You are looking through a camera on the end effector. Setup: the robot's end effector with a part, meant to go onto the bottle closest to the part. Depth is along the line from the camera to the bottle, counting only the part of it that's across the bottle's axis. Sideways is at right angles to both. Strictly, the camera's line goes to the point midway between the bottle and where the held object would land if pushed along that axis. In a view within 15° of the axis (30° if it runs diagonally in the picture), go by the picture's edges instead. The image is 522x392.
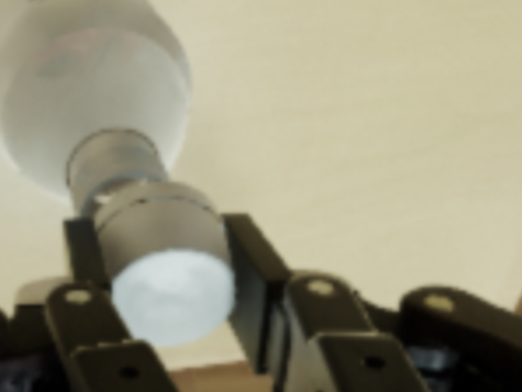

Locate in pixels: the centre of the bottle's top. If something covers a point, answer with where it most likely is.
(128, 213)
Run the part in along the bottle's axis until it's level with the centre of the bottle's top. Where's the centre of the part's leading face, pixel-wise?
(143, 208)
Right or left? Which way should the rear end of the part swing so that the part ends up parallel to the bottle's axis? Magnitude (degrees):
Right, 4°
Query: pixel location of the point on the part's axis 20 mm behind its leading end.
(168, 291)
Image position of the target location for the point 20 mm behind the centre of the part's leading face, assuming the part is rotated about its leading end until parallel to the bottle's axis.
(174, 291)
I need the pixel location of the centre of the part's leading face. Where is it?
(154, 236)
